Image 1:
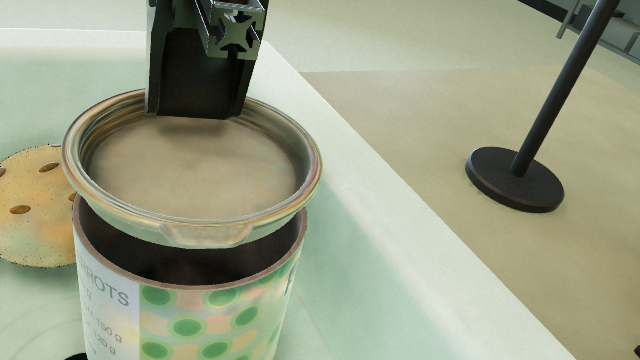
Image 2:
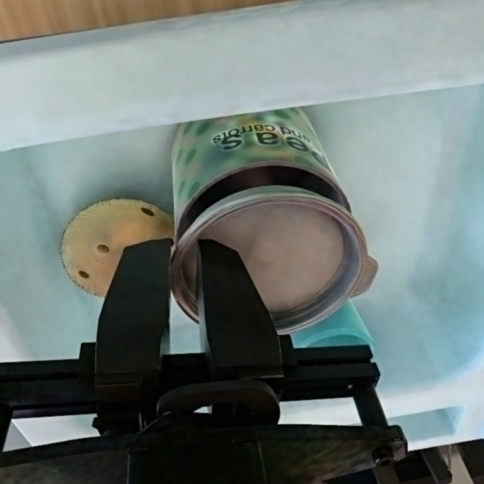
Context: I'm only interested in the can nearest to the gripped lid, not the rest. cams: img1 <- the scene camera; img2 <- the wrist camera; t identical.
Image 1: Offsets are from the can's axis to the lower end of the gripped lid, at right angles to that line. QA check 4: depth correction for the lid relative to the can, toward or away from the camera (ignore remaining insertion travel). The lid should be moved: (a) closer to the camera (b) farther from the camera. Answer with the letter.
a
